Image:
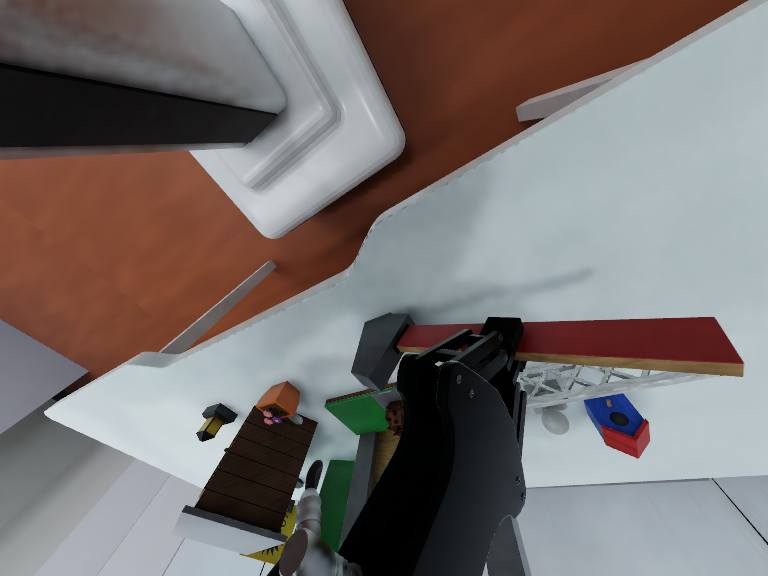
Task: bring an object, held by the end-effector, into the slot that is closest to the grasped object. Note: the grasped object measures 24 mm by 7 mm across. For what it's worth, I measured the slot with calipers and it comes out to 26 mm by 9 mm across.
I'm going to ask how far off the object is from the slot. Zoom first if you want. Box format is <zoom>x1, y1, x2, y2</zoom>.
<zoom>370, 290, 470, 390</zoom>
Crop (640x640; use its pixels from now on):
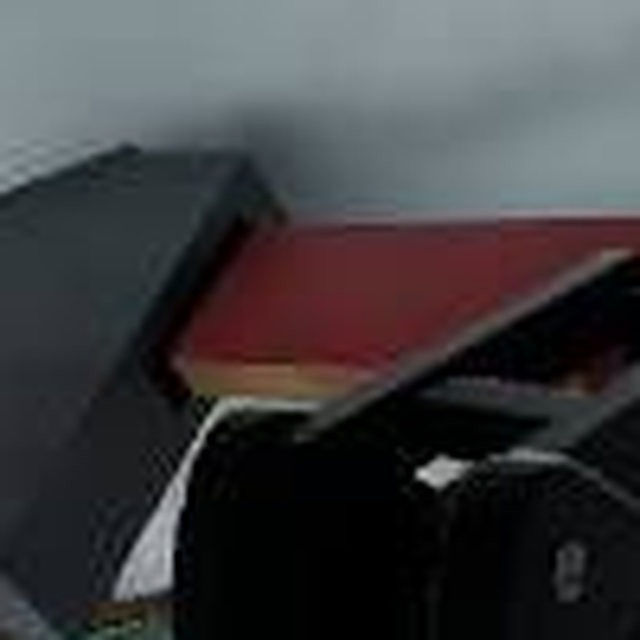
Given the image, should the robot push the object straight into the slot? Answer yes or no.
No. Tilt the object's tail end 3 degrees toward the bottom of the picture, pivoting on its leading end. Twist it 6 degrees anticlockwise, as seen from its tail end. Then guide it straight in.
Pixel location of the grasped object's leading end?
(223, 308)
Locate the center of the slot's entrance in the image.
(209, 308)
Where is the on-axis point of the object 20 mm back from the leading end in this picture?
(355, 310)
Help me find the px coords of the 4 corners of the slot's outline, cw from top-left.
(237, 209), (269, 255), (178, 414), (142, 367)
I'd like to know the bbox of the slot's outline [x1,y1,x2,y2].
[142, 209, 269, 414]
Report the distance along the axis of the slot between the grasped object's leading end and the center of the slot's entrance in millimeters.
2.3 mm
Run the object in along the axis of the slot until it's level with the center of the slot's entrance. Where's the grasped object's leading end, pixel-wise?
(209, 306)
